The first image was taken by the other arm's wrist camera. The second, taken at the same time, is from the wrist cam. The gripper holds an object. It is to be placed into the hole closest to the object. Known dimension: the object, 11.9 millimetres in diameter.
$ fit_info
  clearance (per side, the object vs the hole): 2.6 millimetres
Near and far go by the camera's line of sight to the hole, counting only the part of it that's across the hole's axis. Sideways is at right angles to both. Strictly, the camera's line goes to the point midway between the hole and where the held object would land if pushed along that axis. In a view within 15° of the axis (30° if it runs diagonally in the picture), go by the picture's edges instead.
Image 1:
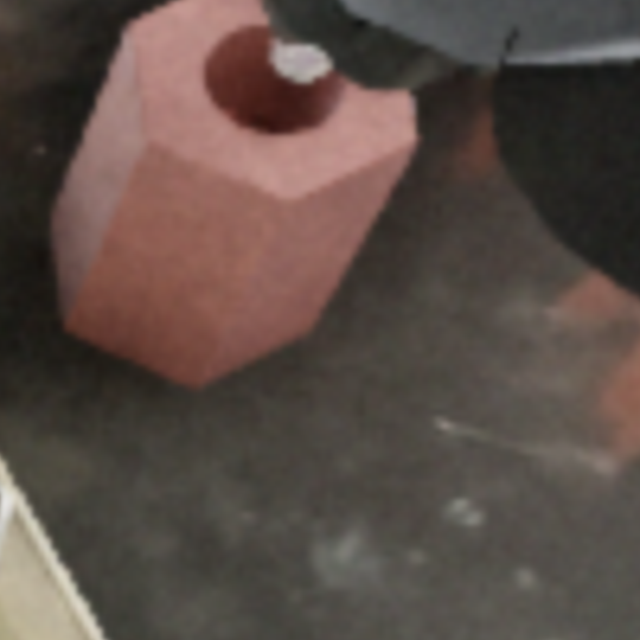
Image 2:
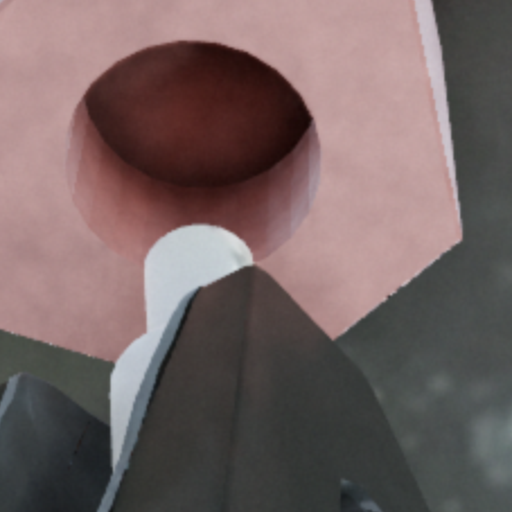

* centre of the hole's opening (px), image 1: (273, 79)
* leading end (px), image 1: (299, 55)
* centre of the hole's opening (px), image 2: (192, 161)
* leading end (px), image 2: (198, 262)
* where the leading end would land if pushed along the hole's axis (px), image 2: (203, 211)
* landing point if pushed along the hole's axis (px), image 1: (276, 103)
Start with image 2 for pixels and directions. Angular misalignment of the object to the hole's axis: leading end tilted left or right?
left
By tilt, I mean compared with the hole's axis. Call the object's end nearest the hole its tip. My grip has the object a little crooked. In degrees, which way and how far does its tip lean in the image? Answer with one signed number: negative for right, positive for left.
6.1°
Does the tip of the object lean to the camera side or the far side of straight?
It leans to the camera side, by 15.8°.
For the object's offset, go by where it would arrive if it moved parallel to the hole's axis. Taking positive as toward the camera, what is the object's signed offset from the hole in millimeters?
-3.6 mm
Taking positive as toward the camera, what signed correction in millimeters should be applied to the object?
+3.6 mm
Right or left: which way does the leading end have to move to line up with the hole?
left
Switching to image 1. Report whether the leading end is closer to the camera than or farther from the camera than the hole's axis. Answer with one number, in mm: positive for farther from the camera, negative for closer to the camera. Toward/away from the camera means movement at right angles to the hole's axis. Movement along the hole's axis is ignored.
-3.4
